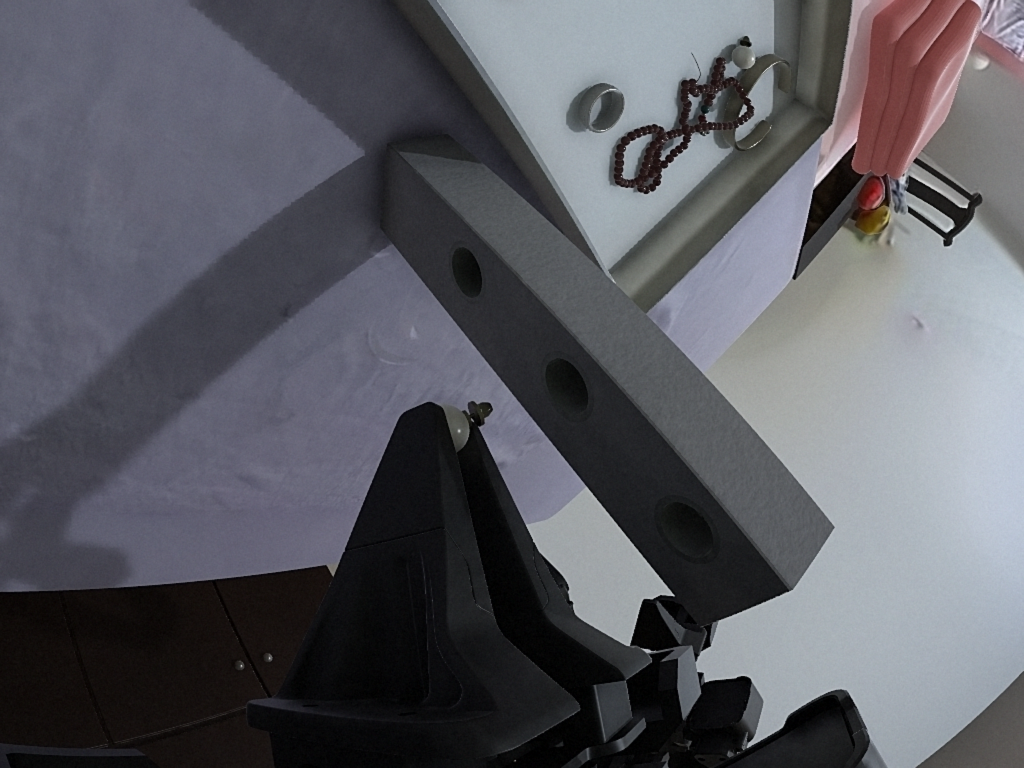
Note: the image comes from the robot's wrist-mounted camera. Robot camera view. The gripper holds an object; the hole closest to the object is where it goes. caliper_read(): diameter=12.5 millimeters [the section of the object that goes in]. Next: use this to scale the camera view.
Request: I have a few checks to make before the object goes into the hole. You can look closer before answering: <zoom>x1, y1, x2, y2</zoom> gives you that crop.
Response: <zoom>400, 290, 630, 520</zoom>
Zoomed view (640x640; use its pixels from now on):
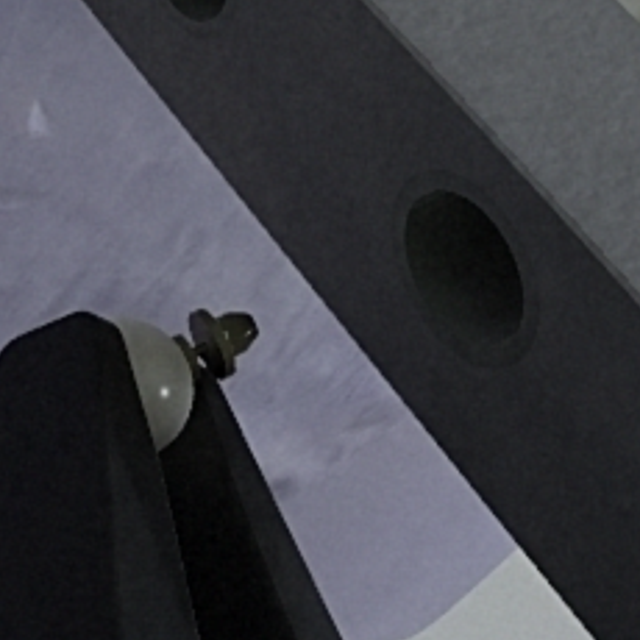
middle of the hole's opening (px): [461, 270]
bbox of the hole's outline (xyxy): [404, 189, 523, 349]
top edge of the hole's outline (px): [423, 193]
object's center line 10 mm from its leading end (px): [159, 370]
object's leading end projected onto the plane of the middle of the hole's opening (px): [363, 270]

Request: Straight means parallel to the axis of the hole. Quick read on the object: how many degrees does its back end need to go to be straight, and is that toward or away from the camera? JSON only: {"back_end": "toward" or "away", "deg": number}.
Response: {"back_end": "toward", "deg": 8}

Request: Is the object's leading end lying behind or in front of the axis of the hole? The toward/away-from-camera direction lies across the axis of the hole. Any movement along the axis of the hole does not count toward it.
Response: behind
